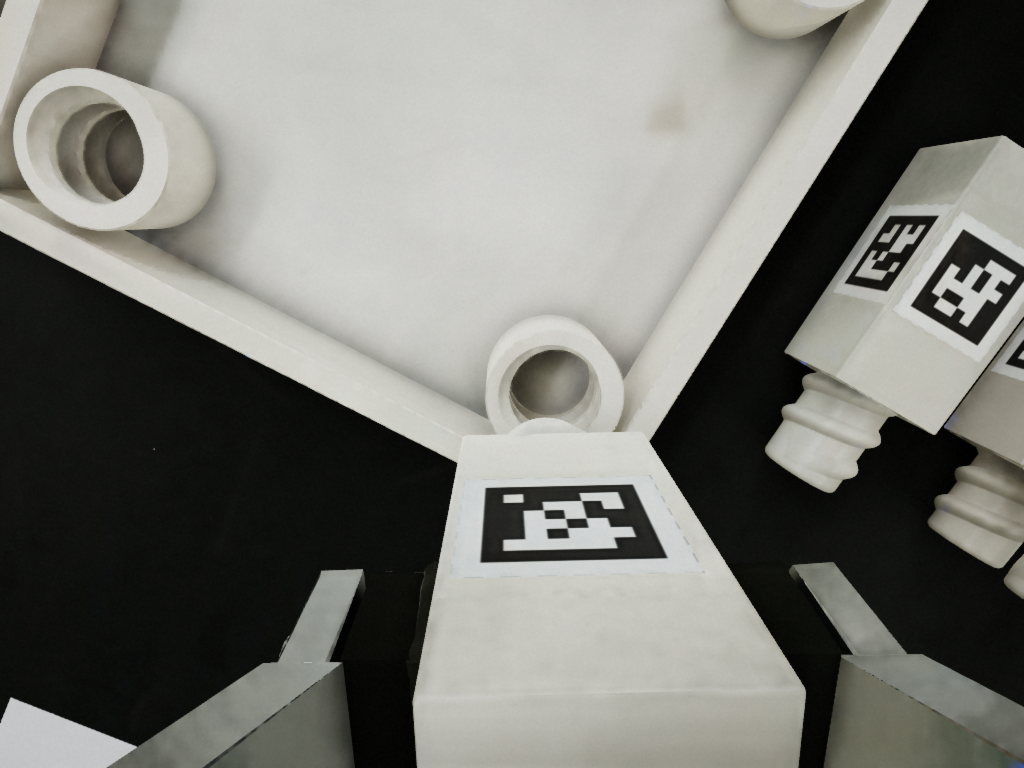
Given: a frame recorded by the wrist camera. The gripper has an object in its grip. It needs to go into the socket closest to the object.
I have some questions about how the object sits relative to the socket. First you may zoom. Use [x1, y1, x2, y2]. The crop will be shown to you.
[330, 308, 790, 768]
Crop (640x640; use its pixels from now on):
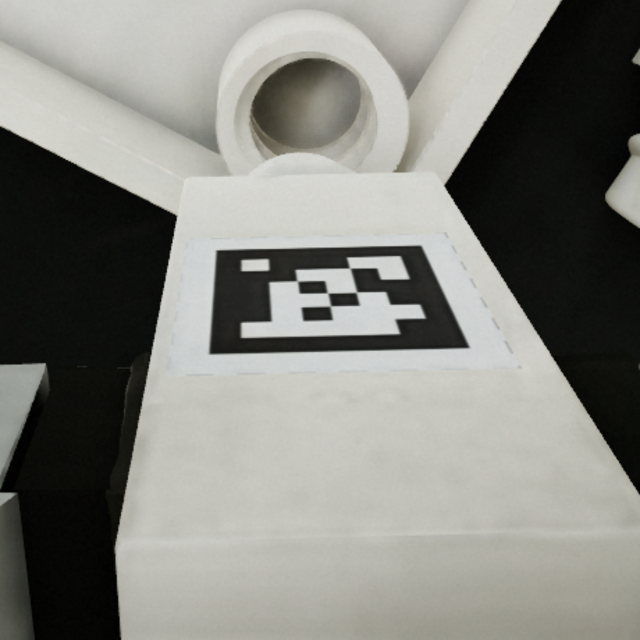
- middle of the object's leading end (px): (298, 214)
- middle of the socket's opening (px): (307, 121)
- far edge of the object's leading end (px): (313, 274)
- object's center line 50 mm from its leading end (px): (329, 400)
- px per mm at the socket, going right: 6.0
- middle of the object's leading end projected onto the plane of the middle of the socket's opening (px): (291, 173)
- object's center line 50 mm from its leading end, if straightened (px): (333, 399)
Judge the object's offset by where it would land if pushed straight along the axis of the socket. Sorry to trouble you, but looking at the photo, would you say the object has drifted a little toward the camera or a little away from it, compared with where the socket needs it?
away
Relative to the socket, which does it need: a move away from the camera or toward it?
toward
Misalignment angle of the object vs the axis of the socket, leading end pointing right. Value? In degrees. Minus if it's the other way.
0
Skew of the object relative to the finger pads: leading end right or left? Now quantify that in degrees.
left, 1 deg
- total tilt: 0 deg
